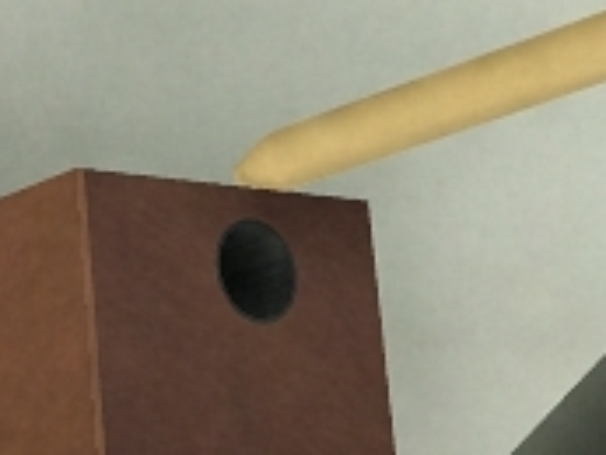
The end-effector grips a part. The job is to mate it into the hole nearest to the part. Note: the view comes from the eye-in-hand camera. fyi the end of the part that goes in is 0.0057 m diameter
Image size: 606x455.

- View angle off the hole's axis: 45°
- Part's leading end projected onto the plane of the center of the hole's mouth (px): [198, 190]

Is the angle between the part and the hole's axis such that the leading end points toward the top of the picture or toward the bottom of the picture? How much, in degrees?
Up, 1°
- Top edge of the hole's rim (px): [240, 225]
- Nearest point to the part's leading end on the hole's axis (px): [300, 256]
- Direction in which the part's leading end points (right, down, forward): [-0.82, 0.30, 0.50]

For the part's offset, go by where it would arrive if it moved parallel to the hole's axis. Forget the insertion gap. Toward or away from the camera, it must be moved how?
Away from the camera

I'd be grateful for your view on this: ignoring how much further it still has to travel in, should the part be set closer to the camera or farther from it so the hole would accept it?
farther
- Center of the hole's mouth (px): [256, 271]
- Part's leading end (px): [241, 174]

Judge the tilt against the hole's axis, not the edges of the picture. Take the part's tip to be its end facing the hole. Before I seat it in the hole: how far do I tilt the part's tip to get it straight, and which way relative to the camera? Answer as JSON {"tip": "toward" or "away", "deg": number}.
{"tip": "away", "deg": 3}

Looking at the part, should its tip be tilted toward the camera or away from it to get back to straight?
away
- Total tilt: 3°
